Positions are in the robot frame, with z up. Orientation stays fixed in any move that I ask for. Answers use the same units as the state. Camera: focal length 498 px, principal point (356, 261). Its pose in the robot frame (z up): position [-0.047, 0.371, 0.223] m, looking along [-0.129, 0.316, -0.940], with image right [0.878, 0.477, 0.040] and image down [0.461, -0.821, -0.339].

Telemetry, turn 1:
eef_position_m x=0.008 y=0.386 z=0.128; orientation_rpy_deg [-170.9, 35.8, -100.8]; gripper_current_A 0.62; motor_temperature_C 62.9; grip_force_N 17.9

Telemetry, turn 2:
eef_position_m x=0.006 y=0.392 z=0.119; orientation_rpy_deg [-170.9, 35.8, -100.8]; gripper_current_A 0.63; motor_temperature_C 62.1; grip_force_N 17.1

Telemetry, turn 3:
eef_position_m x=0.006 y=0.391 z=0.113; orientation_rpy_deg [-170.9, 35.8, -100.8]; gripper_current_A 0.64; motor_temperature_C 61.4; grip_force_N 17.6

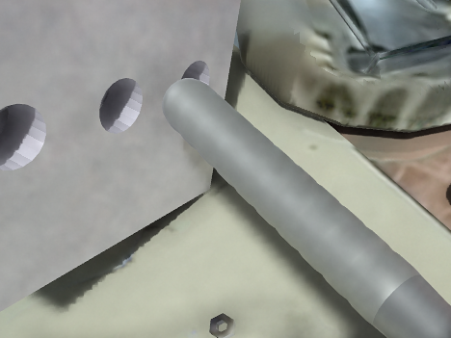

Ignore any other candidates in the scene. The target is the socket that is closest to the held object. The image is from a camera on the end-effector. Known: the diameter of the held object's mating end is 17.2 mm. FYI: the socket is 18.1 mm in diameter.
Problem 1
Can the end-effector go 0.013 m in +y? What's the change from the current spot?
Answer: x=0.000 y=0.013 z=0.000
